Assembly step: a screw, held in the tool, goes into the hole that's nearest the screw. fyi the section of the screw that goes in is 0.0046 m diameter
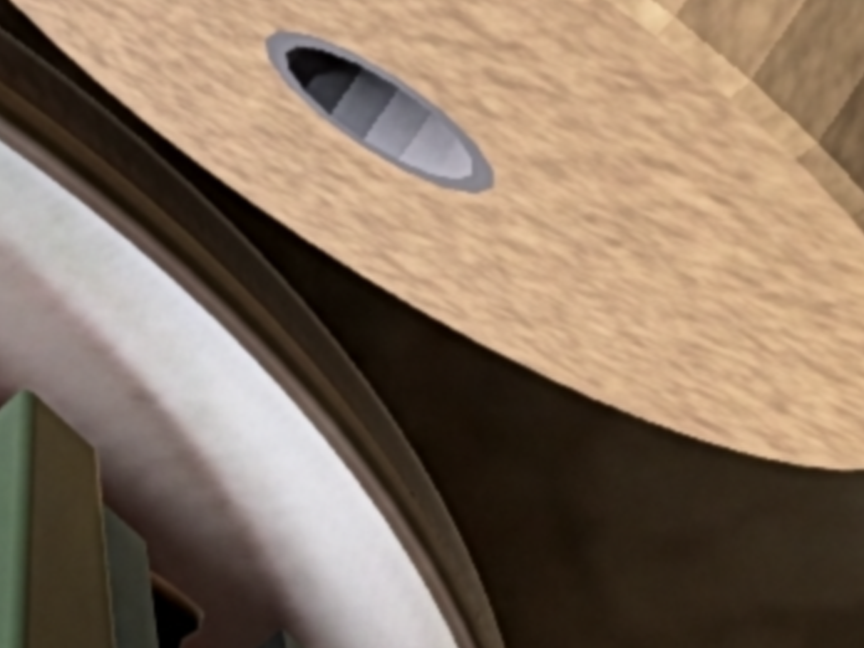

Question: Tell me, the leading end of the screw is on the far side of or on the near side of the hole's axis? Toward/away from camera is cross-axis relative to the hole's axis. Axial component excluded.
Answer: Far side
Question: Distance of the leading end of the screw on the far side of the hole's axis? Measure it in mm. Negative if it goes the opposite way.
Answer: +2
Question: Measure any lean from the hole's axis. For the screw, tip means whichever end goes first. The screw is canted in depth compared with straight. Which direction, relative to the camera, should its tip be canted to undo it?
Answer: Away from the camera
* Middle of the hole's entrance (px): (378, 113)
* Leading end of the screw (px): (154, 578)
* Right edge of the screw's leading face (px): (209, 617)
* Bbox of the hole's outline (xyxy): [286, 45, 471, 179]
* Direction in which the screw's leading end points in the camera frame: [0.59, -0.81, 0.03]
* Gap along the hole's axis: 18 mm
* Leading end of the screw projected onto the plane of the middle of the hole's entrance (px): (433, 173)
